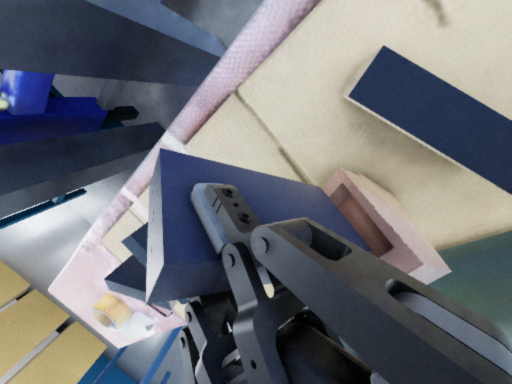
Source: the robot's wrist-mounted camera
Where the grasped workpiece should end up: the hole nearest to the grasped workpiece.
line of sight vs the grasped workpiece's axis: 34 deg
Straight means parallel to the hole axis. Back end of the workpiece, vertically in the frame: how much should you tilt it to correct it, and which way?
7°, up
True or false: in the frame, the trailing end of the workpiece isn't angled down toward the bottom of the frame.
False
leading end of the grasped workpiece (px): [330, 225]
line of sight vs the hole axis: 42 deg
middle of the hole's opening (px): [348, 223]
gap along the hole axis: 10.4 mm
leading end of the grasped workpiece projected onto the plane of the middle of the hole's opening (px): [338, 227]
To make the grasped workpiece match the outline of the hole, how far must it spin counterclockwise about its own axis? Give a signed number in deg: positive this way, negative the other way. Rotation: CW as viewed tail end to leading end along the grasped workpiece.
1
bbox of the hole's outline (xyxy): [319, 182, 394, 275]
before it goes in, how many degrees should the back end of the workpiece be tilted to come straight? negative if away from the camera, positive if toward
-13°
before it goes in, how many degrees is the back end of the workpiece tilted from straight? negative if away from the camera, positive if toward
+13°
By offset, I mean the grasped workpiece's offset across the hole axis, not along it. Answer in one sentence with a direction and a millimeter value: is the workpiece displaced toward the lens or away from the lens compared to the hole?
It is displaced 10.0 mm away from the lens.
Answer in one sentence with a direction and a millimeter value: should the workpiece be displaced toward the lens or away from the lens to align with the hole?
It should be displaced 10.0 mm toward the lens.
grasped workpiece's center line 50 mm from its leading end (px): [294, 223]
